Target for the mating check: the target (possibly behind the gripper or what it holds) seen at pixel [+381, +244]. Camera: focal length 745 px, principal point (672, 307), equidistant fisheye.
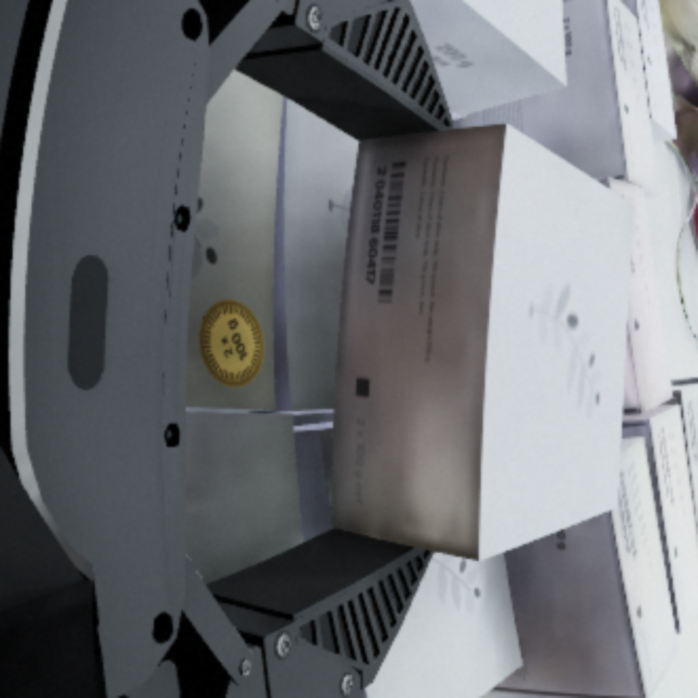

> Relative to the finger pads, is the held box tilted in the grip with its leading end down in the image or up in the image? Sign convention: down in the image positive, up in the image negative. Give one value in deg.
0
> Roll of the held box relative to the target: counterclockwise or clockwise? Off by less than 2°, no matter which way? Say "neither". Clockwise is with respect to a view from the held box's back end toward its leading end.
neither
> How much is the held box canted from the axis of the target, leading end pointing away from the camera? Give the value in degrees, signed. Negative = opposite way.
2
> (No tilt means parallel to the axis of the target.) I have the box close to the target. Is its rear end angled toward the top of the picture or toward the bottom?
Bottom
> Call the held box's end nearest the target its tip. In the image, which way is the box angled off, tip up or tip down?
Tip up
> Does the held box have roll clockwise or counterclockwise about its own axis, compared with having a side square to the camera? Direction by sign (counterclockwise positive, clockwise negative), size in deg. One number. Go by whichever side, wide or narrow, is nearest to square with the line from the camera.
-1
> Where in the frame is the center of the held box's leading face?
(433, 342)
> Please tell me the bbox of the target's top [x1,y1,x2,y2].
[289, 53, 468, 412]
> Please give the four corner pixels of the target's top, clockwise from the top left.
(289, 53), (451, 131), (468, 402), (290, 412)
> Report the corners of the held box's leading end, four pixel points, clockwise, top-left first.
(358, 140), (515, 208), (498, 490), (331, 527)
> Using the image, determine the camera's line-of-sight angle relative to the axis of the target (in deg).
52
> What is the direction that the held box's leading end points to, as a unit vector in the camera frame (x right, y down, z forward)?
[-0.95, -0.02, 0.30]
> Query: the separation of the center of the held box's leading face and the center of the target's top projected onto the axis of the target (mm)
15.7
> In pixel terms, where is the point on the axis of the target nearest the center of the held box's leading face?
(420, 235)
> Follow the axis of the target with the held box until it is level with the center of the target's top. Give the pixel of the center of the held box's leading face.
(394, 347)
